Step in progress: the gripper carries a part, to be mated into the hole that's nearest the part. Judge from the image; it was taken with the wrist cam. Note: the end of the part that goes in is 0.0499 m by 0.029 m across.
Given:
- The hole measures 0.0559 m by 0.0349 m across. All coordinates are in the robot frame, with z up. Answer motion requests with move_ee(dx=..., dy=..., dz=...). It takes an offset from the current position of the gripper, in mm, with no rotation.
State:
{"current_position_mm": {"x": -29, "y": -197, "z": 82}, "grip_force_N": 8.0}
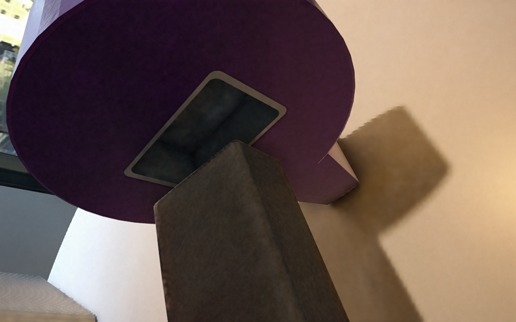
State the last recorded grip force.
8.0 N
